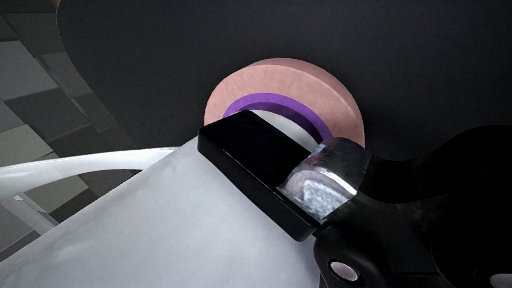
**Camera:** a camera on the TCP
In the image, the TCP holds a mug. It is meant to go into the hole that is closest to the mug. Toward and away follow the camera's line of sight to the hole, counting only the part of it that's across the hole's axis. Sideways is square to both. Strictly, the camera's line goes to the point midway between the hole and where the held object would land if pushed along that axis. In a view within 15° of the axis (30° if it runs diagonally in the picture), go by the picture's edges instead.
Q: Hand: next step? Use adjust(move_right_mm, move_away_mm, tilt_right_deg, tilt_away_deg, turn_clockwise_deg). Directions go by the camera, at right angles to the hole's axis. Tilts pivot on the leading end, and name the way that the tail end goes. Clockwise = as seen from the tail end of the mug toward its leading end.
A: adjust(-0.8, 8.8, 1, -1, 0)

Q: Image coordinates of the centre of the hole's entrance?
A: [271, 151]

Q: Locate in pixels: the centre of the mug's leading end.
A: [265, 162]

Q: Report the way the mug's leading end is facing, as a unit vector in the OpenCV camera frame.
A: [0.42, -0.53, 0.73]

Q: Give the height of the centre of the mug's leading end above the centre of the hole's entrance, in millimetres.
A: 22.0 mm

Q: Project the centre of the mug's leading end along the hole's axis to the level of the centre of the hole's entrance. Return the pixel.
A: [277, 143]

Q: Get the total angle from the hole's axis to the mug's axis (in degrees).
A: 1°
